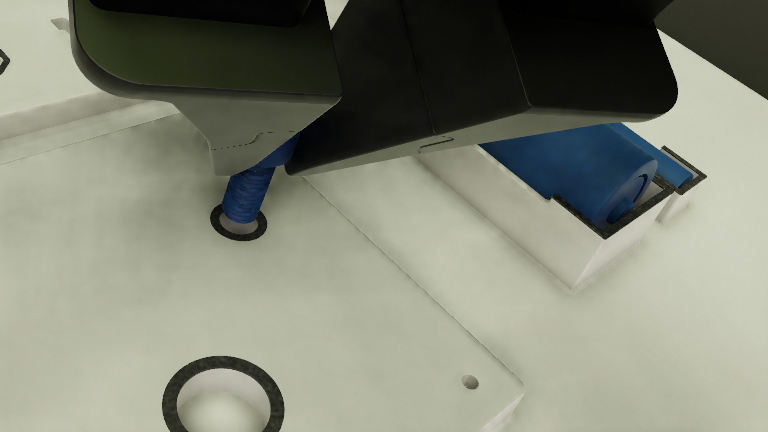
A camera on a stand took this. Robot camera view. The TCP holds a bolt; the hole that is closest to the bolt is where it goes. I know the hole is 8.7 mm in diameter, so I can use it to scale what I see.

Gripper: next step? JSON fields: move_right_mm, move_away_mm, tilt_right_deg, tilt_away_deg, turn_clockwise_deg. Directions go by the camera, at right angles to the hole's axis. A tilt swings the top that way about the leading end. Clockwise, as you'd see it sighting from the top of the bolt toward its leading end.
{"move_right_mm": 0.4, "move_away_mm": 2.4, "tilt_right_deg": -4, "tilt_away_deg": 6, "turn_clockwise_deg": 0}
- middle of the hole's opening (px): (239, 220)
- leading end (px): (239, 209)
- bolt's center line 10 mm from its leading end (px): (249, 179)
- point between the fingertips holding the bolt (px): (251, 158)
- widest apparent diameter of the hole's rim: 39 px
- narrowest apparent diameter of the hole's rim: 26 px
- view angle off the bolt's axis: 42 deg
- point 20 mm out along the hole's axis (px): (254, 153)
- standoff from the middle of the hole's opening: 5.6 mm
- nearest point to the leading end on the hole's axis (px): (243, 202)
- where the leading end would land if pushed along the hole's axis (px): (235, 227)
